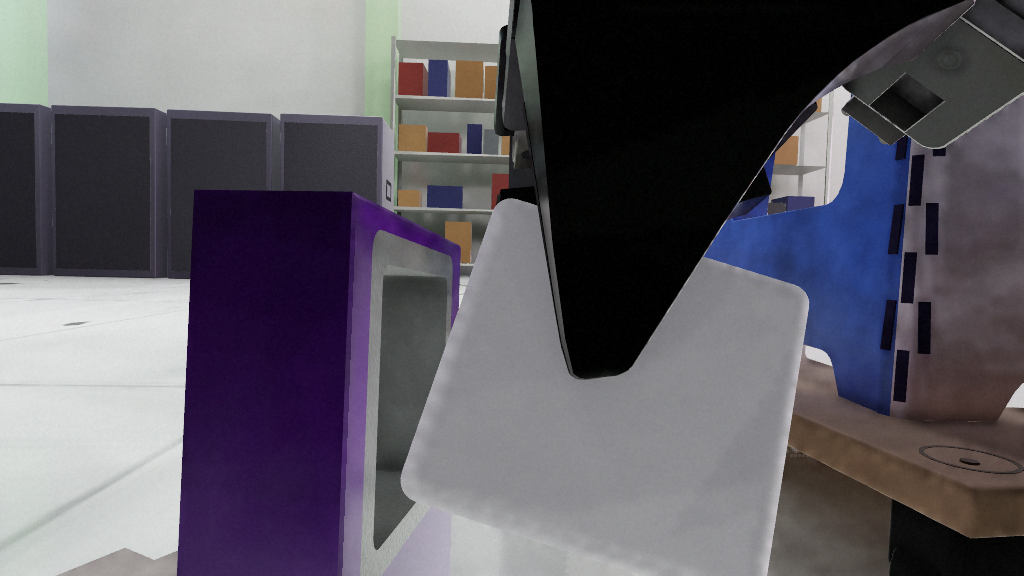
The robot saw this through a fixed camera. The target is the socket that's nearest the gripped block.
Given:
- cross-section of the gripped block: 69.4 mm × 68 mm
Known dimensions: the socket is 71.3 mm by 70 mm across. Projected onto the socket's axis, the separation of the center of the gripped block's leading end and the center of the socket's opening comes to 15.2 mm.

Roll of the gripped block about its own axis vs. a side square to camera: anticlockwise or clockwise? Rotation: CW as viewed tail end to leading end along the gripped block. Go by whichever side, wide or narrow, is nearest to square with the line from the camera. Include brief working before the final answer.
Across its leading end, its midline runs from (411, 483) to (492, 246)
Square to the camera, that would run from (414, 481) to (492, 241)
So it's rolled about 9° clockwise
=> clockwise
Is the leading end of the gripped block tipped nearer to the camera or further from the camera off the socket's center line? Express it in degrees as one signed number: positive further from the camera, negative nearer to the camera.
-7
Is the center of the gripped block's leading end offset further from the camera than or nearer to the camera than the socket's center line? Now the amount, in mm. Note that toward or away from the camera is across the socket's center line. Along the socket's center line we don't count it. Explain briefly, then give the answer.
Leading end at (454, 357), socket at (417, 388)
Gap along the axis ≈ 15.2 mm
Pushed straight in, it lands at (398, 355)
Its miss has a component of 21.7 px nearer to the camera
Scale that way ≈ 0.98 px/mm
Offset = 21.7 / 0.98 = 22.1 mm
=> nearer, 22.1 mm
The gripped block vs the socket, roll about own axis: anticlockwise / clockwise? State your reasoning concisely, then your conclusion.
Across its leading end, its midline runs from (411, 483) to (492, 246)
Matched to the socket, that would run from (417, 477) to (492, 238)
So it's rolled about 17° clockwise
=> clockwise
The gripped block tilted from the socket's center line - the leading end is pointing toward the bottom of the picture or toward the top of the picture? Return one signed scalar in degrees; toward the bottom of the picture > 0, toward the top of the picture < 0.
-15
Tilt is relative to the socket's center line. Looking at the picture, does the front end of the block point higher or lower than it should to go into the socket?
higher
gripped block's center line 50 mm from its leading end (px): (637, 416)
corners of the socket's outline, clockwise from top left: (383, 263), (447, 277), (441, 471), (372, 556)
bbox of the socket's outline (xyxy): [372, 263, 447, 556]
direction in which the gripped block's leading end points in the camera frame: [-0.95, -0.30, 0.03]
